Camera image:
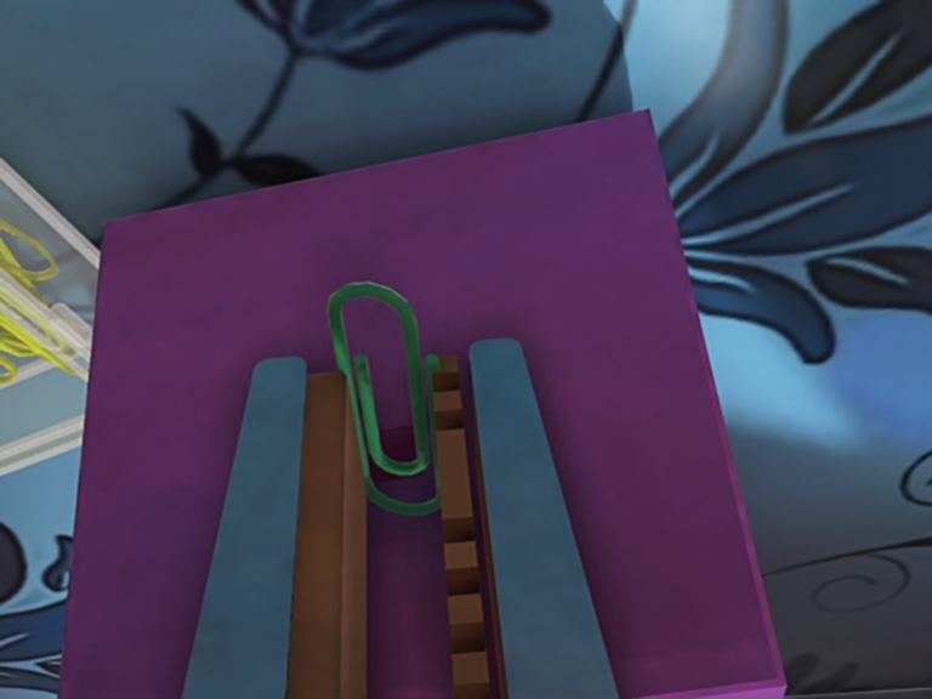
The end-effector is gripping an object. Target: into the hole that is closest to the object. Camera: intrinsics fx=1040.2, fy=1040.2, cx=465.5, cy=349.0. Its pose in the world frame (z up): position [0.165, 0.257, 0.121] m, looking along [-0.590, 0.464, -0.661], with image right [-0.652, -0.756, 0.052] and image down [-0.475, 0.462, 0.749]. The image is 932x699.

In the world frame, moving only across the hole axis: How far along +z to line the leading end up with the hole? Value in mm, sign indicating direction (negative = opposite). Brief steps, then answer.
Move right ≈ -4.8 mm, along [-0.49, -0.87, 0.10]
Move down in the image ≈ -6.1 mm, along [-0.14, 0.19, 0.97]
z: -4.8 × 0.1 + -6.1 × 0.97 = -6.4 mm
Final answer: -6.4
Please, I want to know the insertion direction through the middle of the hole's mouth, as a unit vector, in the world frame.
[-0.86, 0.47, -0.21]
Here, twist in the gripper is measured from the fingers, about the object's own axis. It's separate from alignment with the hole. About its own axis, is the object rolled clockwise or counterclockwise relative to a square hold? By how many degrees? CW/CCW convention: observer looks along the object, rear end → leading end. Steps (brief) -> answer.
Across its leading end, its midline runs from (375, 508) to (439, 517)
Square in the fingers, that would run from (374, 515) to (439, 510)
So it's rolled about 15° clockwise
Final answer: Clockwise, 15°
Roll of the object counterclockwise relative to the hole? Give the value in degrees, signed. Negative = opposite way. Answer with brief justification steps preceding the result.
Across its leading end, its midline runs from (375, 508) to (439, 517)
Matched to the hole, that would run from (374, 515) to (439, 510)
So it's rolled about 14° clockwise
Final answer: -14
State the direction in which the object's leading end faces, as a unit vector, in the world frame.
[-0.78, 0.63, 0.00]
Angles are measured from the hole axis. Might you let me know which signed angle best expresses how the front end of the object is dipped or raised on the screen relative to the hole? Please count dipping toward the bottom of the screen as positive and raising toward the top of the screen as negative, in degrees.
+13°
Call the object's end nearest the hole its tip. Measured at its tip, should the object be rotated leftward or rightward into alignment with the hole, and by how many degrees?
Rightward, 9°
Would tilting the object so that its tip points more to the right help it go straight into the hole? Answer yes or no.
yes
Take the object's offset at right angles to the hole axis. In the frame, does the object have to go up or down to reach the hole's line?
It has to go up in the frame.
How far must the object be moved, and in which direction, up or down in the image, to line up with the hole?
6.1 mm up
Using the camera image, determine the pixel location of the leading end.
(407, 512)
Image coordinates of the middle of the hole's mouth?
(363, 458)
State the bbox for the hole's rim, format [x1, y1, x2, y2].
[300, 422, 428, 495]
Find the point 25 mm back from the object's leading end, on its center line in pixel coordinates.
(382, 326)
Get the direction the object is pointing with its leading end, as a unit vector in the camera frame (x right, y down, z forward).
[0.03, 0.66, 0.75]
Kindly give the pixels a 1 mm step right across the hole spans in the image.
10.1
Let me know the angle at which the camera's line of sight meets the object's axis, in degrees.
33°
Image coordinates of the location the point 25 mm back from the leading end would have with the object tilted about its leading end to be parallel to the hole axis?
(319, 394)
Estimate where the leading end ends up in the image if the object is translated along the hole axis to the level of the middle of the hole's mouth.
(410, 516)
